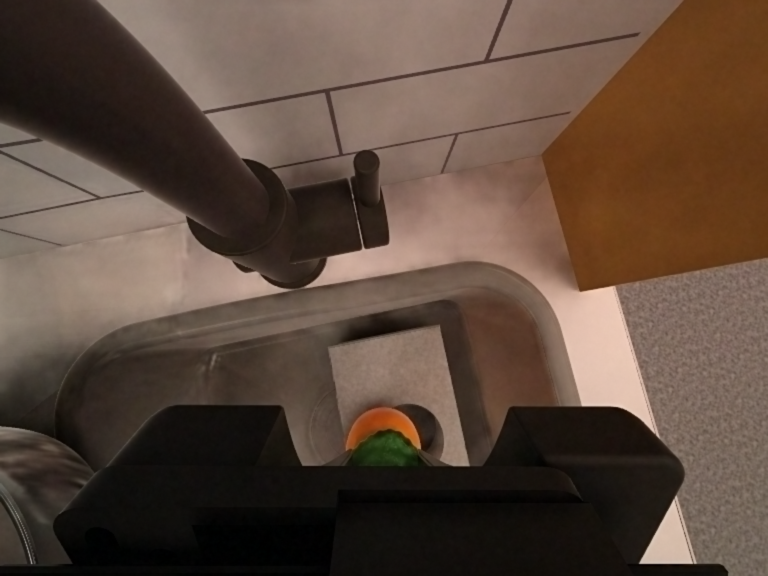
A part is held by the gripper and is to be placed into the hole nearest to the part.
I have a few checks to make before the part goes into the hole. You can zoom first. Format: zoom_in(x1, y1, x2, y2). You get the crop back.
zoom_in(290, 360, 470, 540)
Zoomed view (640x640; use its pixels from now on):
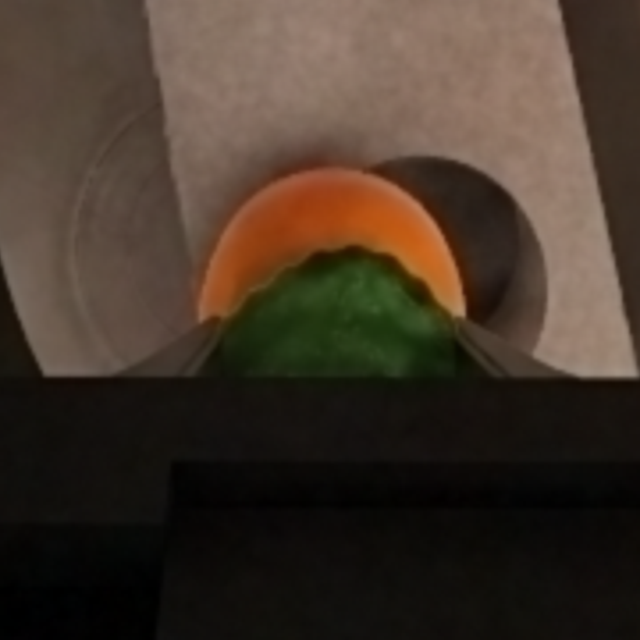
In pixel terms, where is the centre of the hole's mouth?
[421, 287]
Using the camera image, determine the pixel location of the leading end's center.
[332, 294]
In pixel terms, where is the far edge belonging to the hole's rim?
[440, 422]
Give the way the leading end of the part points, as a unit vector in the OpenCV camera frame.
[0.00, 0.18, 0.98]
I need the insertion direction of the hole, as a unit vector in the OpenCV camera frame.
[-0.01, 0.12, 0.99]
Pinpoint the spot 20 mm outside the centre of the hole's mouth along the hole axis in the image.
[434, 338]
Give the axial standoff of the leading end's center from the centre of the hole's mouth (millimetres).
1.4
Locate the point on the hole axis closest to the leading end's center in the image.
[422, 290]
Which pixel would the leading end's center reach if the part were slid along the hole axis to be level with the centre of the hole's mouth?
[332, 291]
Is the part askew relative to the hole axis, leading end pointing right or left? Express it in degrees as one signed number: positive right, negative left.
0
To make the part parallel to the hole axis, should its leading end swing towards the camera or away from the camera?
towards
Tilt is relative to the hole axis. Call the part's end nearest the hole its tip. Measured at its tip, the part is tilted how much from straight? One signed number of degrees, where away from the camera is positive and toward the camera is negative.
+3°
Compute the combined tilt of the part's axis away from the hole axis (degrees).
3
